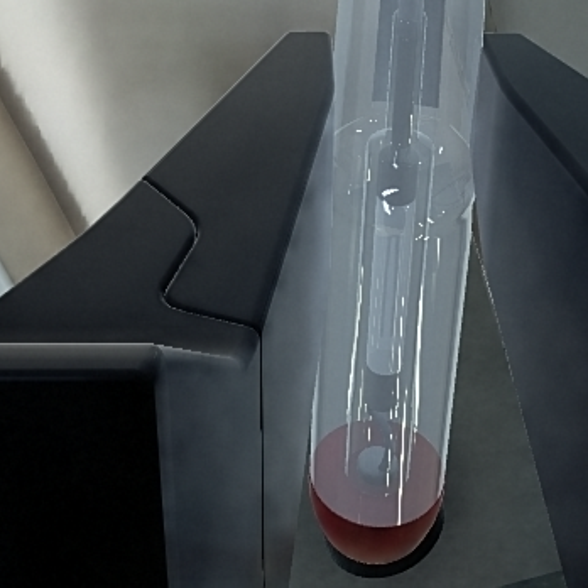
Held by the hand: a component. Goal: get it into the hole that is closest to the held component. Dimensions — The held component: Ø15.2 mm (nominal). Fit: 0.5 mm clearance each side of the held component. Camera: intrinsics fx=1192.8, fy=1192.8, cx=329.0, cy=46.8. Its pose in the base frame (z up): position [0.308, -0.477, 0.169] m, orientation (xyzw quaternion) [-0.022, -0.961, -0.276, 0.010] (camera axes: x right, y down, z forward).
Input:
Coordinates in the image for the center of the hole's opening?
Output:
(383, 520)

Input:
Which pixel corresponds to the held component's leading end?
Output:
(373, 523)

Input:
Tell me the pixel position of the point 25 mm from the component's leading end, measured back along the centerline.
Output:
(384, 360)

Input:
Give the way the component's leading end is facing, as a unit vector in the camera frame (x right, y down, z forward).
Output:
[-0.03, 0.87, 0.49]

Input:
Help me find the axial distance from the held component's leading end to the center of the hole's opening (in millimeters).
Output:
15.2 mm

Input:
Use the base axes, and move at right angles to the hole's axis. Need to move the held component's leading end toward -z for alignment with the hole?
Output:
Yes

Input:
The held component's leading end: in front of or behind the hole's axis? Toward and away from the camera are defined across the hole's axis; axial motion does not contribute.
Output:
In front

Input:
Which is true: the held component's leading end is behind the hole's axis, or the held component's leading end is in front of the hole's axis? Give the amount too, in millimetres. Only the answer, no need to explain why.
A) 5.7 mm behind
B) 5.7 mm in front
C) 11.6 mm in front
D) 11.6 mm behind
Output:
C

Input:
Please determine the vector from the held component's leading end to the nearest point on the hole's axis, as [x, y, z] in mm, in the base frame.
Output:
[2.0, 0.5, -11.5]

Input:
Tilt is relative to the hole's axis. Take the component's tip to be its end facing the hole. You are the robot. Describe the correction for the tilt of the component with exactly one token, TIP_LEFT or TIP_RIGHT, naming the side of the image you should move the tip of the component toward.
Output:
TIP_RIGHT

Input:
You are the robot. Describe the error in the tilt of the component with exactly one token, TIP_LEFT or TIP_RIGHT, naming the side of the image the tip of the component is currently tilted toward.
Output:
TIP_LEFT

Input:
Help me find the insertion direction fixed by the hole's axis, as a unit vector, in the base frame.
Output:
[-0.25, 0.97, 0.00]

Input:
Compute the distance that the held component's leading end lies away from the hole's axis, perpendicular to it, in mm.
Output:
11.6 mm
